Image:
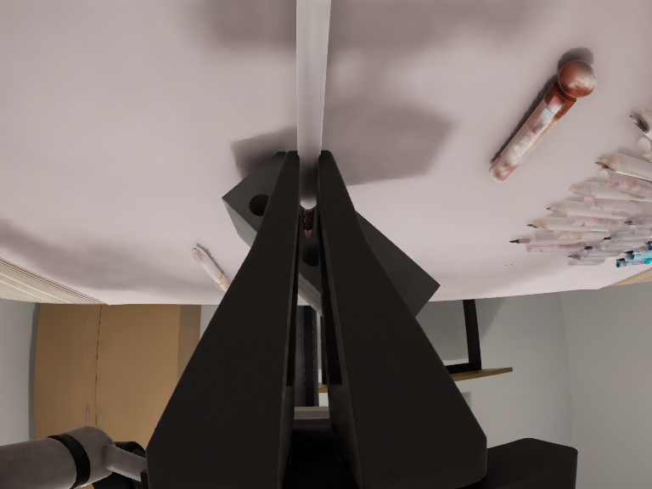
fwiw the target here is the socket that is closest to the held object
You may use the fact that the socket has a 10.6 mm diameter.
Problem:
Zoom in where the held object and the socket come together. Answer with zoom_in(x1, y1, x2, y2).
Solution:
zoom_in(260, 170, 380, 290)
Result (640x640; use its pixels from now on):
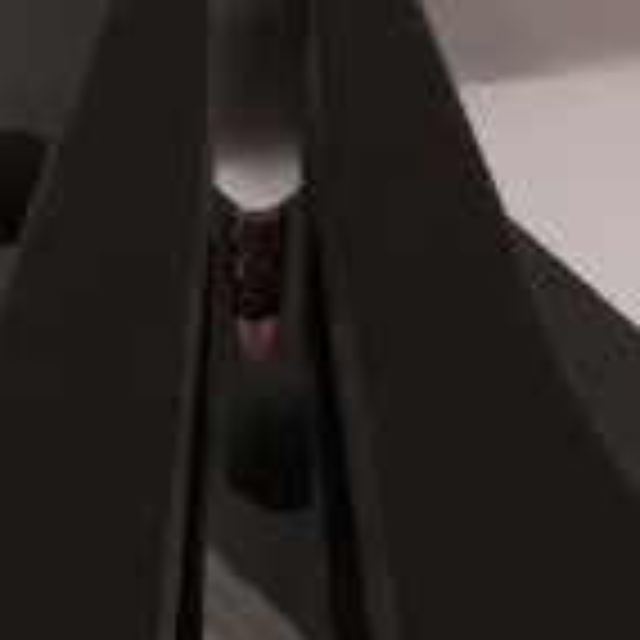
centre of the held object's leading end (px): [255, 357]
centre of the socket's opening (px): [286, 444]
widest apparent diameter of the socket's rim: 140 px
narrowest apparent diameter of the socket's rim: 131 px
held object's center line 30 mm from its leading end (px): [259, 90]
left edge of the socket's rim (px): [215, 440]
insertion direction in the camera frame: [-0.06, 0.36, 0.93]
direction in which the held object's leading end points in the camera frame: [-0.05, 0.46, 0.88]
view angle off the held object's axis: 29 degrees
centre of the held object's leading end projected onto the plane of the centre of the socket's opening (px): [253, 418]
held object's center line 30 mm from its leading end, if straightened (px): [263, 145]

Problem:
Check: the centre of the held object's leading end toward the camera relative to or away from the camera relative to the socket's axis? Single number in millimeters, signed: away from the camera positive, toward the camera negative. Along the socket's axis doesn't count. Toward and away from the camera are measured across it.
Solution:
2

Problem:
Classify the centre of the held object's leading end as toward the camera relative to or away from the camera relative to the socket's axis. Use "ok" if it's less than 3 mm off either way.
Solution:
ok

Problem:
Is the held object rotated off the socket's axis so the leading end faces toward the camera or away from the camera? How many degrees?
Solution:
toward, 7 degrees

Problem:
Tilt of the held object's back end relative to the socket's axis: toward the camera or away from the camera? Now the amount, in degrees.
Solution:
away, 7 degrees
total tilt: 7 degrees
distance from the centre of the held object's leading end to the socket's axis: 3 mm
